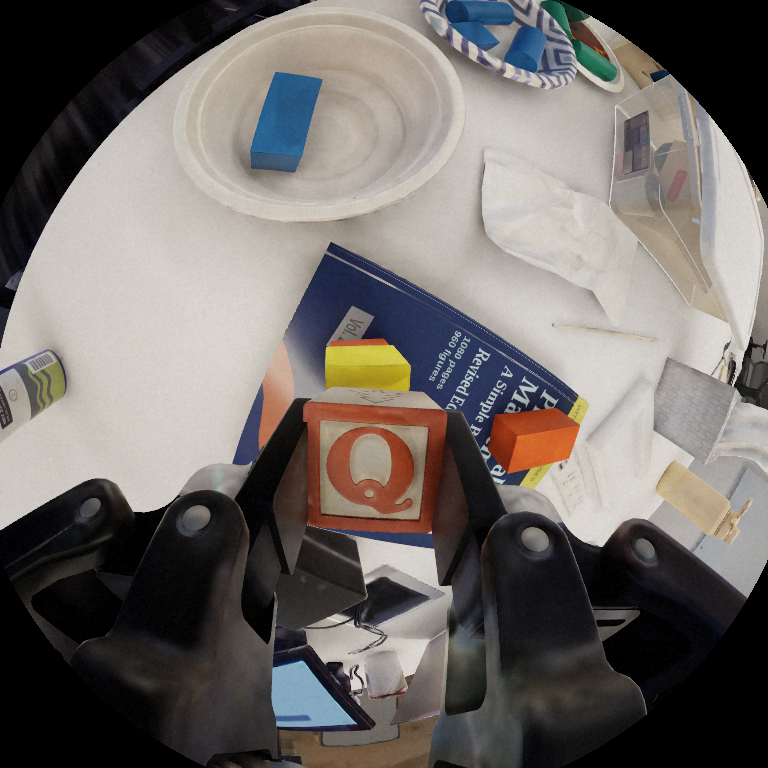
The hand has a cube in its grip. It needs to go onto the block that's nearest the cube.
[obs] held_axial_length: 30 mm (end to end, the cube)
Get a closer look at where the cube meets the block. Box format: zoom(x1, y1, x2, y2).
zoom(240, 320, 510, 590)
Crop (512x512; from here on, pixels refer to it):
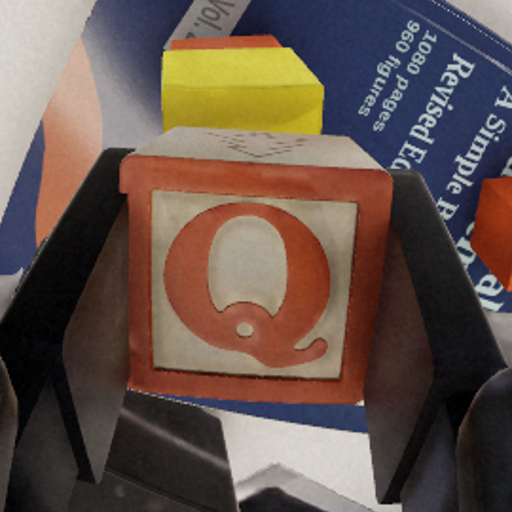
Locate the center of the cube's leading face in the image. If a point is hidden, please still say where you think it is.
[256, 220]
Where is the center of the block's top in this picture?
[244, 165]
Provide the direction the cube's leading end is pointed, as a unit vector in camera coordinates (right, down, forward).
[-0.01, -0.09, 1.00]
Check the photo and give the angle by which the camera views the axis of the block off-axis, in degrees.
26.9
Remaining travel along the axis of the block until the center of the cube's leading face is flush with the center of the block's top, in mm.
16 mm
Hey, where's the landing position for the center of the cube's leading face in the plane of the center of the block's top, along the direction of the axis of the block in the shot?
[243, 177]
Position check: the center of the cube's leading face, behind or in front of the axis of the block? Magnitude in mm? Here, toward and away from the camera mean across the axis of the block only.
2 mm behind
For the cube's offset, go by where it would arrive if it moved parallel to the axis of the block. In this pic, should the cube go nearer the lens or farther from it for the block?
Nearer
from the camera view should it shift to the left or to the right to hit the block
to the right
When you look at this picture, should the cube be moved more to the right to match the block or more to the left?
right
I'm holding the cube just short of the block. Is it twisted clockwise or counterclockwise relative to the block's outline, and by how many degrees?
Clockwise, 3.5 degrees.
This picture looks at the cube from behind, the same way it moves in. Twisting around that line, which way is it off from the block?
Clockwise.
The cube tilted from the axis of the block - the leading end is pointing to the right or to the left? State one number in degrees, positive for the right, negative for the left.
+5.7
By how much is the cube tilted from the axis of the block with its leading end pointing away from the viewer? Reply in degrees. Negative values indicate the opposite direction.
+18.3
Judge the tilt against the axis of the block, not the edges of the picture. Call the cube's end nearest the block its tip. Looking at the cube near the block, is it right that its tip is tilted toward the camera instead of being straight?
No
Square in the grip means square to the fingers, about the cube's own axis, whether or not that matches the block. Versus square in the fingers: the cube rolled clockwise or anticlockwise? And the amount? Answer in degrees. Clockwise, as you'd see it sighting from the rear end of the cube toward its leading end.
0.9° anticlockwise
